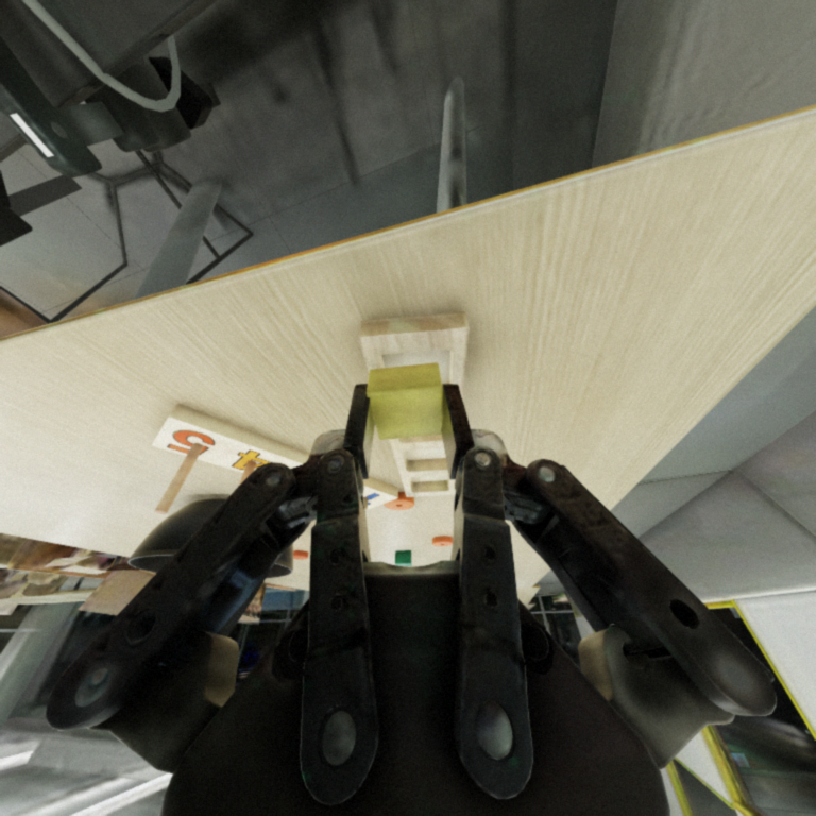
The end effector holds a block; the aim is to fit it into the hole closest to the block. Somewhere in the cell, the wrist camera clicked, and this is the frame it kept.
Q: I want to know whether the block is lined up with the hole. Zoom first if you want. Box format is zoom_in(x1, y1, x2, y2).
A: zoom_in(290, 270, 480, 460)
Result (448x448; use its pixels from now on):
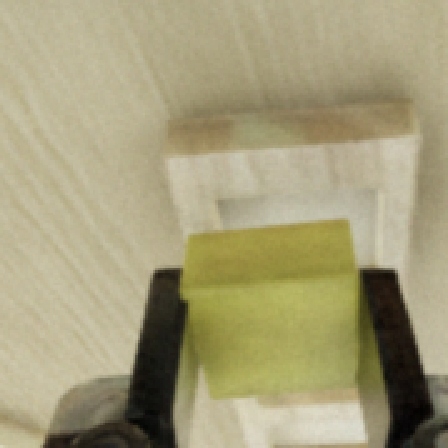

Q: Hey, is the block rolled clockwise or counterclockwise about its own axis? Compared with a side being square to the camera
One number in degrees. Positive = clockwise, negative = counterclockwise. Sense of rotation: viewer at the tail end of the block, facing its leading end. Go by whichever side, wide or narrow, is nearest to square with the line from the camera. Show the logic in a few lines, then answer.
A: Across its leading end, its midline runs from (201, 291) to (352, 276)
Square to the camera, that would run from (200, 285) to (352, 282)
So it's rolled about 6° counterclockwise
Answer: -6

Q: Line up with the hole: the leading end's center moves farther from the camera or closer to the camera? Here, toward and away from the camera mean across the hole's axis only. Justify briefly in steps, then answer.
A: Leading end at (276, 284), hole at (300, 254)
Gap along the axis ≈ 21.8 mm
Pushed straight in, it lands at (274, 212)
Its miss has a component of 43.4 px closer to the camera
Scale that way ≈ 3.11 px/mm
Offset = 43.4 / 3.11 = 14.0 mm
Answer: Farther

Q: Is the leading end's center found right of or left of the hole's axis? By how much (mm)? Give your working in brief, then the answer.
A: Leading end at (276, 284), hole at (300, 254)
Gap along the axis ≈ 21.8 mm
Pushed straight in, it lands at (274, 212)
Its miss has a component of 24.2 px left
Scale that way ≈ 4.26 px/mm
Offset = 24.2 / 4.26 = 5.7 mm
Answer: Left, 5.7 mm

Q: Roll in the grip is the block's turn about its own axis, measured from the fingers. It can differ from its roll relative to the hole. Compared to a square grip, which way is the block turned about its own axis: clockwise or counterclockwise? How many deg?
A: Counterclockwise, 7 deg

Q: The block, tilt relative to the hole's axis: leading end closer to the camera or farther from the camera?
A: Farther

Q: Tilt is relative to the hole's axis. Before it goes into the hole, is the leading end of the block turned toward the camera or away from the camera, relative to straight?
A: away
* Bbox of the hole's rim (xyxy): [205, 185, 386, 311]
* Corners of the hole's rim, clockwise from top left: (205, 200), (386, 185), (380, 300), (231, 311)
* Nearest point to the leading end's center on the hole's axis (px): (304, 325)
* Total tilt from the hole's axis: 7 deg
